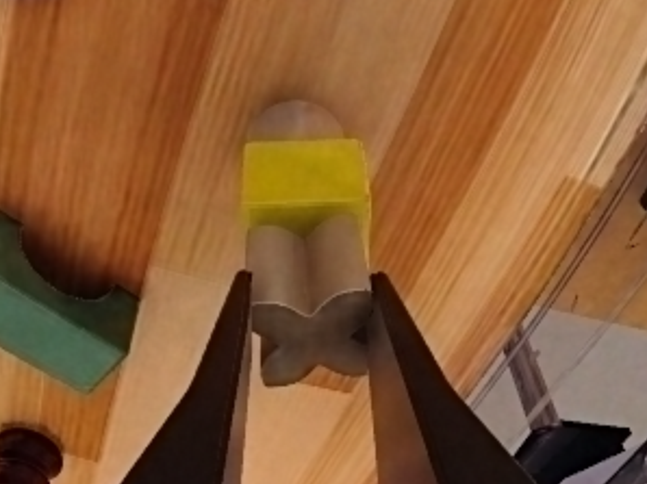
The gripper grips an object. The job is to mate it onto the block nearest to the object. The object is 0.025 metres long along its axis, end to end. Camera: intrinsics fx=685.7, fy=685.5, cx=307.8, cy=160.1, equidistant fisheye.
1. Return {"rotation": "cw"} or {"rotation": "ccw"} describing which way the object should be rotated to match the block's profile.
{"rotation": "cw"}
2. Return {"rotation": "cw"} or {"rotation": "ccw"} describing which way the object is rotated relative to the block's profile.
{"rotation": "ccw"}
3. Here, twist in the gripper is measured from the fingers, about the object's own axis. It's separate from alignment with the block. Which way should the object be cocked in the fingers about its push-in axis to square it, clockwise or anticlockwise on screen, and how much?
clockwise, 11°
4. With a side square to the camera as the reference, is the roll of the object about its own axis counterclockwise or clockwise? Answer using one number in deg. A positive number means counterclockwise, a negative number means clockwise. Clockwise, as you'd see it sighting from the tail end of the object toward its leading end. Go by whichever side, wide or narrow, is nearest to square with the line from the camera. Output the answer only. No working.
5
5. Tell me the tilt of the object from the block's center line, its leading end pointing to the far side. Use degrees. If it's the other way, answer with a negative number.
0
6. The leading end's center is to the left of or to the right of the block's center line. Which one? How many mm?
right, 0.4 mm
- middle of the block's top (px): (307, 256)
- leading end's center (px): (309, 263)
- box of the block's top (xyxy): [240, 199, 370, 306]
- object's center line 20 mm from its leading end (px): (313, 325)
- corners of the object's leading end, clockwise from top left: (244, 227), (358, 211), (368, 295), (265, 309)
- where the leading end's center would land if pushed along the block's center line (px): (308, 254)
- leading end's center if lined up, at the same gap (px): (307, 264)
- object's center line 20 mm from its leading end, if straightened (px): (313, 324)
